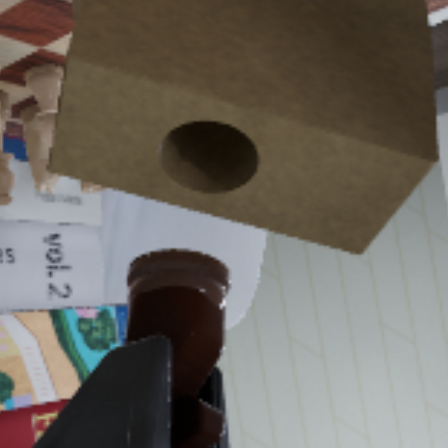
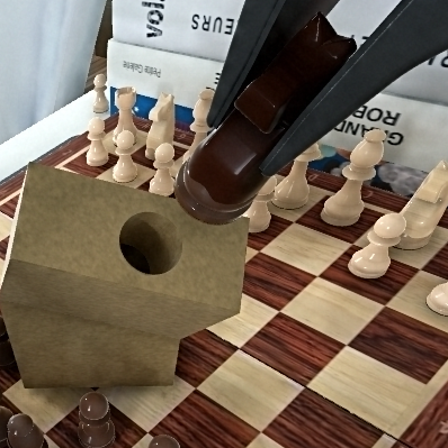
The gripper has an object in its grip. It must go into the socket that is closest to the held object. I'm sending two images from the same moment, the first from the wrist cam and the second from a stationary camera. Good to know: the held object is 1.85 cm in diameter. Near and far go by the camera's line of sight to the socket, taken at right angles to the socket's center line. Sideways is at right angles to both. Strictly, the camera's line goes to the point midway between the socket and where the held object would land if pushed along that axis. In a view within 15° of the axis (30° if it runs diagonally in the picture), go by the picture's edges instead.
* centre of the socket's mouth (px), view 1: (208, 158)
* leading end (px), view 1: (178, 274)
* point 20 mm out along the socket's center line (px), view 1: (196, 238)
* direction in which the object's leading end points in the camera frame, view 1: [0.07, -0.92, 0.40]
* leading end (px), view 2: (211, 191)
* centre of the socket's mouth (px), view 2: (151, 242)
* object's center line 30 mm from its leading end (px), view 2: (292, 78)
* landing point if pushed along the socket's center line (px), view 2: (158, 243)
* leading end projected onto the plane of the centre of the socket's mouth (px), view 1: (197, 157)

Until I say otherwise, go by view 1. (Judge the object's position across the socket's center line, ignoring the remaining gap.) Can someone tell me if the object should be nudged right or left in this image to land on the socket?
It should be nudged right.

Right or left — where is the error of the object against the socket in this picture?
Left

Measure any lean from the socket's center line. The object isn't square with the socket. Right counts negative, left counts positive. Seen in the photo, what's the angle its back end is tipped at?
-5°

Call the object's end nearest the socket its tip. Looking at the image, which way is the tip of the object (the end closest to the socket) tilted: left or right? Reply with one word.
left

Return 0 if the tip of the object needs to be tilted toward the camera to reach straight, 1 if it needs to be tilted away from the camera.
1

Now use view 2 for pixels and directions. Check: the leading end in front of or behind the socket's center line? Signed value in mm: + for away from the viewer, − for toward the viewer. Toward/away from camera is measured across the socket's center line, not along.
1.7

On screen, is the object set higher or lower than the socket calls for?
lower
